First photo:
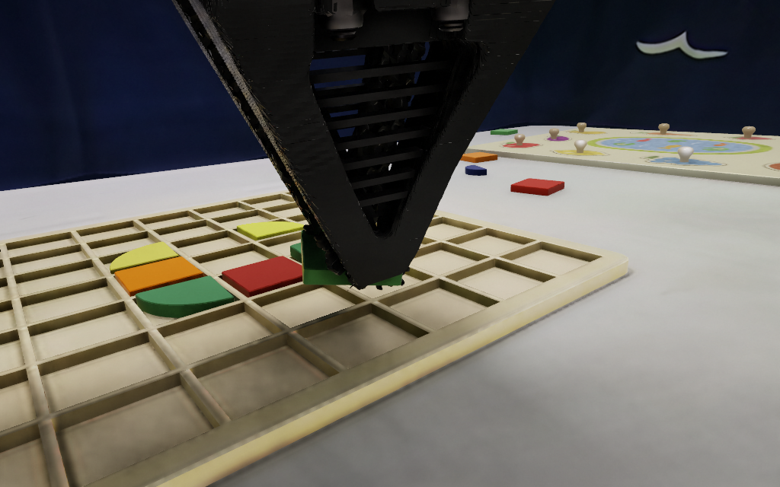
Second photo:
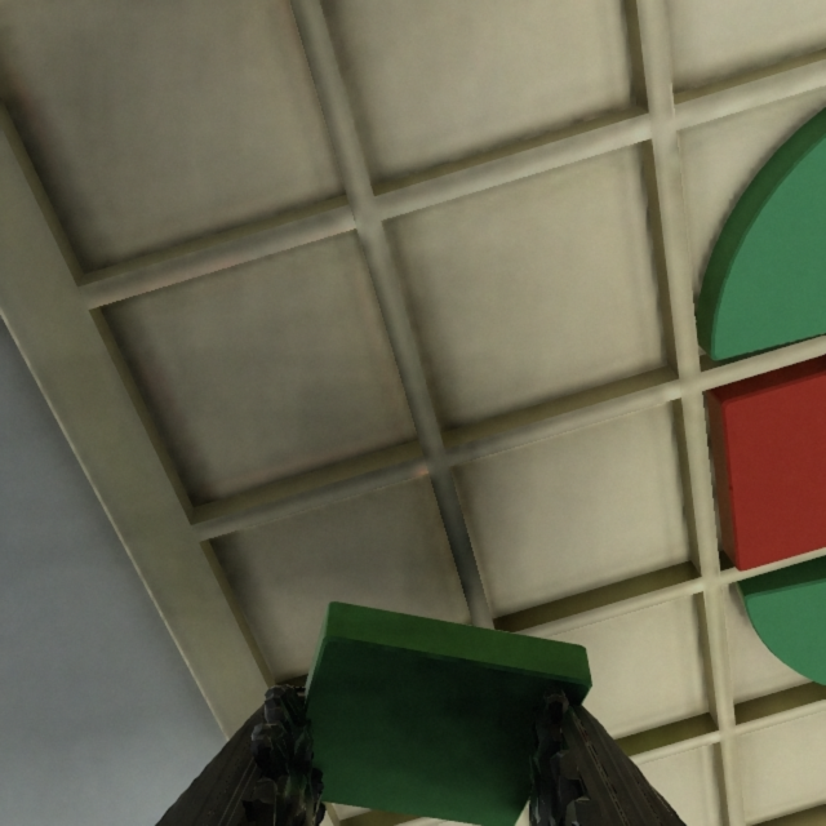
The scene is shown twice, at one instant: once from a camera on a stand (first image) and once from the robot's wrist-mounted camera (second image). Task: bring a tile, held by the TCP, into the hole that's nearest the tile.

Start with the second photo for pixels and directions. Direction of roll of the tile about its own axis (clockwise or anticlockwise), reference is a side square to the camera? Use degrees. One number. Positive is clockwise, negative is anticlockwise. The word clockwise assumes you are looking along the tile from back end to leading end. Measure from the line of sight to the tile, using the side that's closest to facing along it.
14.1
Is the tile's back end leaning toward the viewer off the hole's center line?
No
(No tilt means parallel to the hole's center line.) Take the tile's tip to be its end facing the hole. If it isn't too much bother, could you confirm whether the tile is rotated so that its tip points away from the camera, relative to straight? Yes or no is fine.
No
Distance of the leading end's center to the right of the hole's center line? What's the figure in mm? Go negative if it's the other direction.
7
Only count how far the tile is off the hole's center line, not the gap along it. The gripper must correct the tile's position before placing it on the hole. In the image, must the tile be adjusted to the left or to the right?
To the left
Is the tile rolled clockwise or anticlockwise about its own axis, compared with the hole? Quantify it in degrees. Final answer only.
Clockwise, 27.8°
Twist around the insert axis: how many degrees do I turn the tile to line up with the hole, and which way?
27.8°, counterclockwise
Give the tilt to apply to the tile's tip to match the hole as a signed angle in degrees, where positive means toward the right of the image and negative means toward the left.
-8.9°
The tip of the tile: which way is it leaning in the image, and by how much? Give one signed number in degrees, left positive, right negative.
-8.9°
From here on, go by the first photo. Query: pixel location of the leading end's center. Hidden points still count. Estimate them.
(347, 263)
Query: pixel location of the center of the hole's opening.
(361, 332)
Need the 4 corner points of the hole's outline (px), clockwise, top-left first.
(294, 331), (371, 302), (430, 333), (347, 370)
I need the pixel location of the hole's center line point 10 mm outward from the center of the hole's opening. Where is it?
(358, 299)
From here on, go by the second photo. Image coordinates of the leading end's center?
(427, 703)
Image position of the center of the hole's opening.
(347, 595)
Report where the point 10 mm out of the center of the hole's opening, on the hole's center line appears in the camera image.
(353, 654)
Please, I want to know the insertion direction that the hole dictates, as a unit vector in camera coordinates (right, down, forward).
[-0.13, -0.48, 0.87]
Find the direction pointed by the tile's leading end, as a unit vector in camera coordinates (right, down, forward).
[0.02, -0.57, 0.82]
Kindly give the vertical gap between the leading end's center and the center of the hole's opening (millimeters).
18 mm
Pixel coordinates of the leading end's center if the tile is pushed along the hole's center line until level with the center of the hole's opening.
(406, 589)
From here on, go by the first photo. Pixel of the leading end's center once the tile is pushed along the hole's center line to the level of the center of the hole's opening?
(352, 321)
